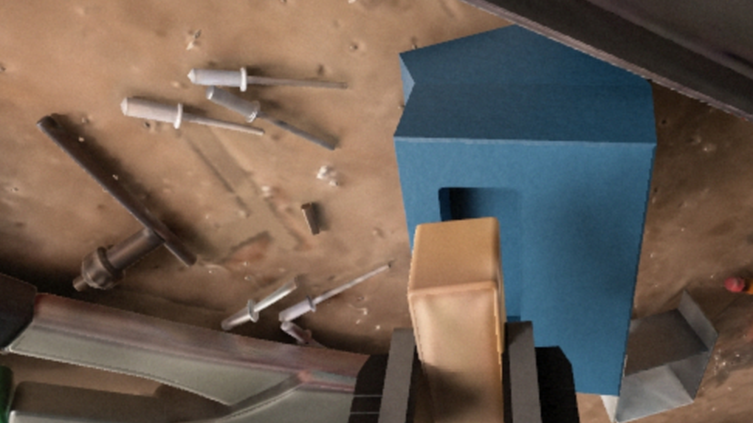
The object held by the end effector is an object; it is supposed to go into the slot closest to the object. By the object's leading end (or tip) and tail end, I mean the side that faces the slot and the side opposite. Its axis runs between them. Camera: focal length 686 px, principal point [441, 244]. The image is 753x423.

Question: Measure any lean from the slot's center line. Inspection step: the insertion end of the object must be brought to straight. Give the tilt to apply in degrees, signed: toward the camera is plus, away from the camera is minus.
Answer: 5°

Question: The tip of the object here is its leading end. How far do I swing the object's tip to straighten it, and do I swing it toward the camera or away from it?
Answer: 5°, toward the camera

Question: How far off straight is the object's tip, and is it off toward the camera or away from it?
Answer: 5°, away from the camera

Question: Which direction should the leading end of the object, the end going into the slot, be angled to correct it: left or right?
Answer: right

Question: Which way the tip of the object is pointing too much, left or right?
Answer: It points too much to the left.

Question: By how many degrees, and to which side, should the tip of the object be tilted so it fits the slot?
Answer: 6° to the right

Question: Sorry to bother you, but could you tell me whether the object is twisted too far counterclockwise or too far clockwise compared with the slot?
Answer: Counterclockwise

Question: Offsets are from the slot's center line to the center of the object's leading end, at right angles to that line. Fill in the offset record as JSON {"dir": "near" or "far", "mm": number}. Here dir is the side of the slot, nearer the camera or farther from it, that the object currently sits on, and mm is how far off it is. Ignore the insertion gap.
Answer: {"dir": "near", "mm": 19}

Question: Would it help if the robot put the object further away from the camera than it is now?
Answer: Yes

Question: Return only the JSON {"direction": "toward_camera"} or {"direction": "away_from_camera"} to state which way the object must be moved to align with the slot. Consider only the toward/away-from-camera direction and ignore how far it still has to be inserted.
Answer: {"direction": "away_from_camera"}
